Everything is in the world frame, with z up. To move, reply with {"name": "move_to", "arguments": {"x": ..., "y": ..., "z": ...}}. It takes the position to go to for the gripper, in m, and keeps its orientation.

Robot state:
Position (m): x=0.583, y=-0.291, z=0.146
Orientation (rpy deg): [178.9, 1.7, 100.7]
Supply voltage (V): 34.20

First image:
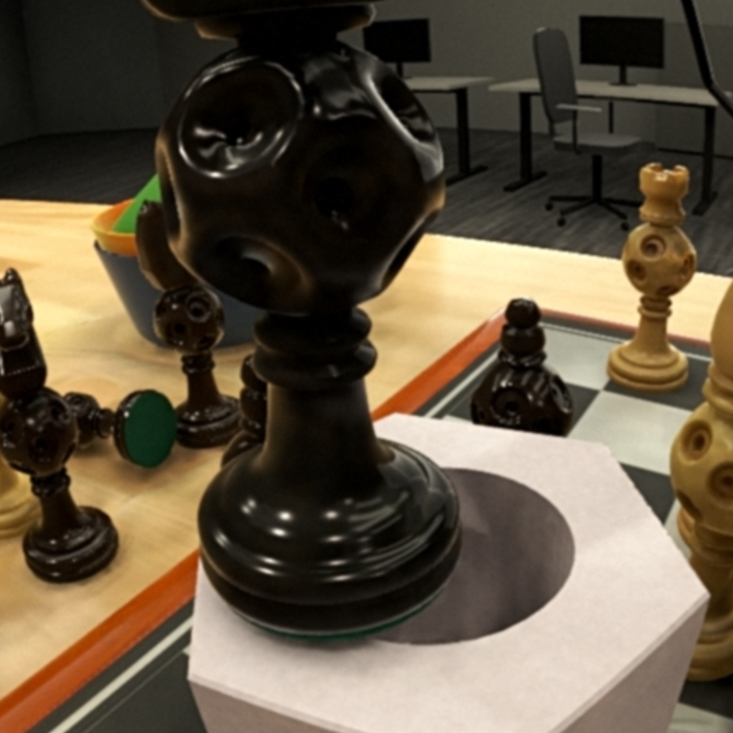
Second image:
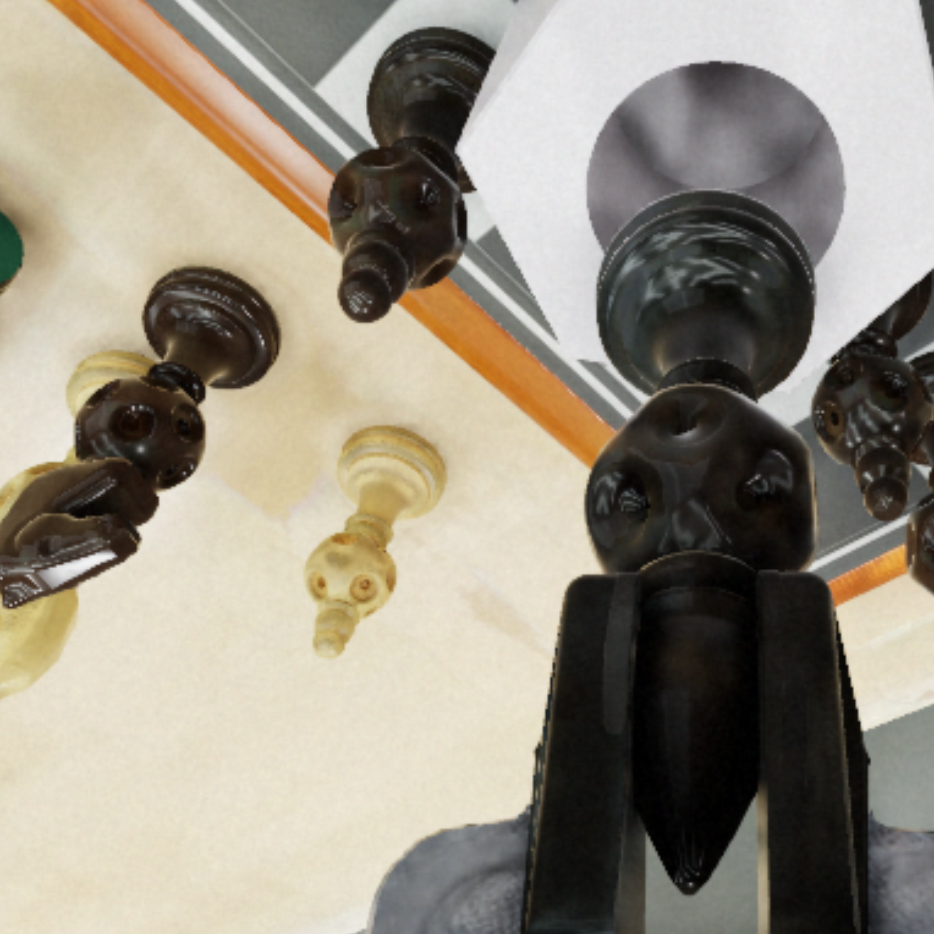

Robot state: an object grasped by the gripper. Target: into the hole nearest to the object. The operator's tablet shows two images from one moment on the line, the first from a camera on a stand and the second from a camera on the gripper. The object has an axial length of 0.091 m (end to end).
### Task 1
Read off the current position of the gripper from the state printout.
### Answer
x=0.583, y=-0.291, z=0.146
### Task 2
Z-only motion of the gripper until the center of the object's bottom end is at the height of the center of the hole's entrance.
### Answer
{"name": "move_to", "arguments": {"x": 0.583, "y": -0.291, "z": 0.144}}
